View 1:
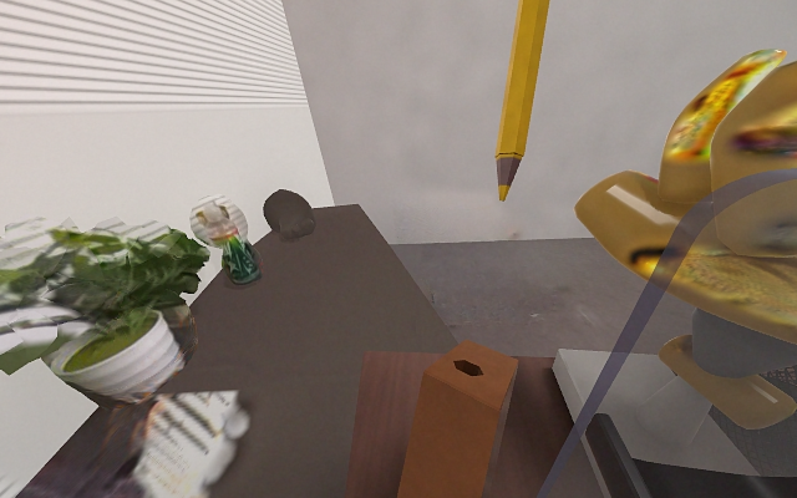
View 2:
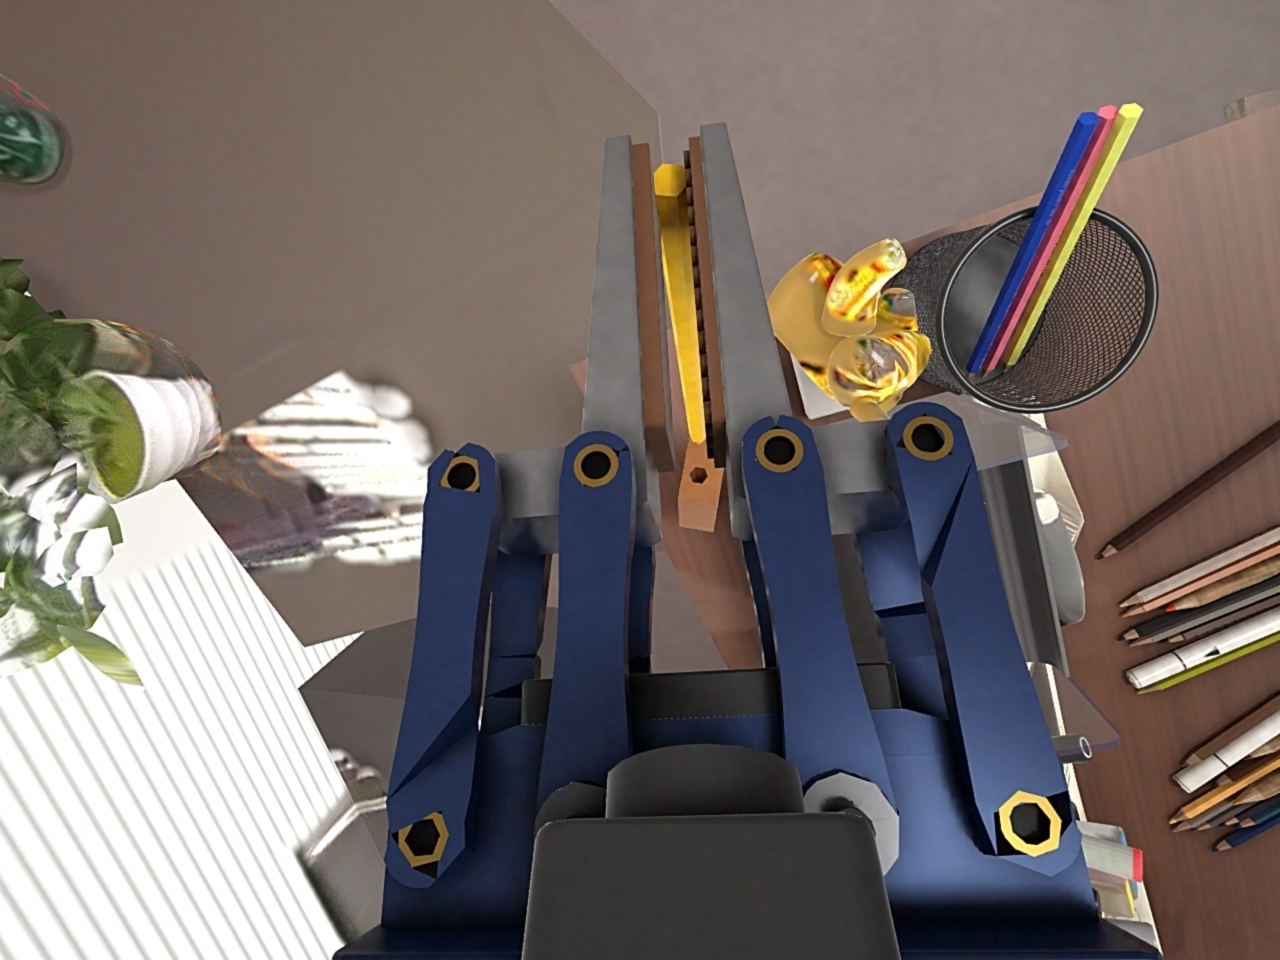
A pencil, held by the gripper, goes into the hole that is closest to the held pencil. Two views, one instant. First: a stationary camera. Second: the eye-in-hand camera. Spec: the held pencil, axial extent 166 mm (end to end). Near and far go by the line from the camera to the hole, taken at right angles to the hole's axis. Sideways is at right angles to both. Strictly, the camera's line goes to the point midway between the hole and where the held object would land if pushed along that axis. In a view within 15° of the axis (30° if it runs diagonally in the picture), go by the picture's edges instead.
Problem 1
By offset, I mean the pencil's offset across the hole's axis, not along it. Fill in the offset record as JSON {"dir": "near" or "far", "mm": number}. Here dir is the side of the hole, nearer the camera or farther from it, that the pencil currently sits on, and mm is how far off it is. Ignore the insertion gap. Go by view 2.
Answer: {"dir": "near", "mm": 3}

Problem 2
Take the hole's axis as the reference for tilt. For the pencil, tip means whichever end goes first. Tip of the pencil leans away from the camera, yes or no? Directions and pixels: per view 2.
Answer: Yes

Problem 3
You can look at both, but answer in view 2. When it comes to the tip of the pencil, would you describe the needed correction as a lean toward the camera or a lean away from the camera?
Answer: Toward

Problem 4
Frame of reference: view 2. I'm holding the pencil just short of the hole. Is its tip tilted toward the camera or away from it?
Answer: Away from the camera.

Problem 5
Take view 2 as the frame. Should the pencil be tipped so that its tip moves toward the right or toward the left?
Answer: Its tip should move toward the left.

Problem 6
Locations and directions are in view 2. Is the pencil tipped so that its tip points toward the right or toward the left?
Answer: Its tip points toward the right.
